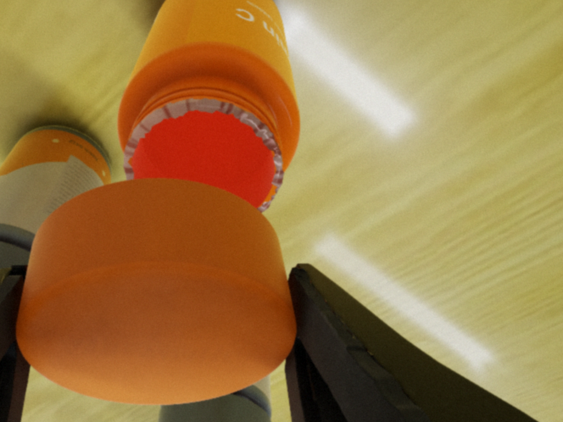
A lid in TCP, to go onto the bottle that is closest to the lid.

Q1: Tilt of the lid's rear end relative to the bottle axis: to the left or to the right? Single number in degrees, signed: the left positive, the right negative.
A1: -9
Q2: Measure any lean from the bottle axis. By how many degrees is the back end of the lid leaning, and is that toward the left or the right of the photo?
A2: 9°, toward the right.
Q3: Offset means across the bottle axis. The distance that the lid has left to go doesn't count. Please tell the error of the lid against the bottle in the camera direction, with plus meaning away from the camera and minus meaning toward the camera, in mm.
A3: +2.3 mm
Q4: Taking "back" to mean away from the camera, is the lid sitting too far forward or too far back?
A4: too far back
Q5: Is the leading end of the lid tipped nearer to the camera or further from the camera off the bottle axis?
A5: nearer
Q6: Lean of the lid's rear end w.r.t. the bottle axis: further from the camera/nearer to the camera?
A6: further
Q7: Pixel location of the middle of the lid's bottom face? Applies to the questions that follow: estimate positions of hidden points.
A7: (156, 265)
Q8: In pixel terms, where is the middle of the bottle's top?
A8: (202, 172)
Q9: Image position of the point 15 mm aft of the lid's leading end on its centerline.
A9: (156, 332)
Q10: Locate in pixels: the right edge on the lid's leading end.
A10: (277, 270)
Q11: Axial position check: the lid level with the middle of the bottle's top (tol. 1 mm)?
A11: no
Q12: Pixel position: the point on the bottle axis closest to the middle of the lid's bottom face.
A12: (191, 263)
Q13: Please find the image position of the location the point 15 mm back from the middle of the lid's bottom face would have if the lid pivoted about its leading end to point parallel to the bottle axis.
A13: (145, 324)
